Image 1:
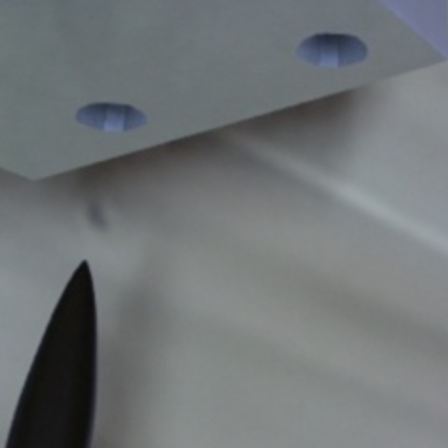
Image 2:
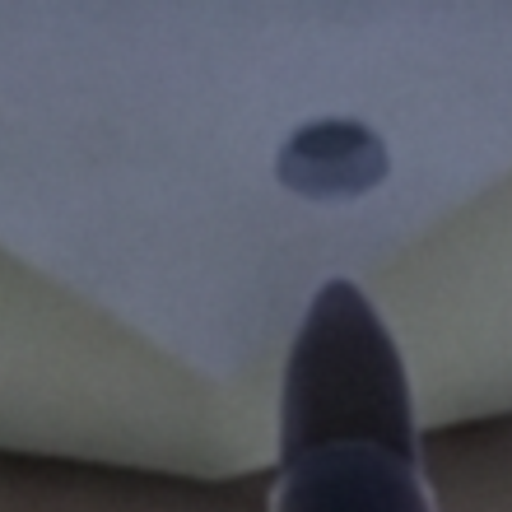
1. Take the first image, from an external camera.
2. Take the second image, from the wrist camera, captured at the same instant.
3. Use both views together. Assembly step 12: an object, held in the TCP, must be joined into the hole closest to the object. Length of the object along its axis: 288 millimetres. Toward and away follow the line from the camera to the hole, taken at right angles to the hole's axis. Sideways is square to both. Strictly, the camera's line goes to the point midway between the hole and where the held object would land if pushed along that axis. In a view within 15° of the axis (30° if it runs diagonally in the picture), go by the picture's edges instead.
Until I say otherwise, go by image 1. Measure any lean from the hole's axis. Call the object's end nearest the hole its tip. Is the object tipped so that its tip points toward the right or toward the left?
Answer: Its tip points toward the right.

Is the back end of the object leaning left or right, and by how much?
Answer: Left, 2°

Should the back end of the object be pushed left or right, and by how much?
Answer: Right, 2°

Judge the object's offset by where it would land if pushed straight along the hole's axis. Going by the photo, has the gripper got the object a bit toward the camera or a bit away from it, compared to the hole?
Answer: A bit away from the camera, 2.9 mm.
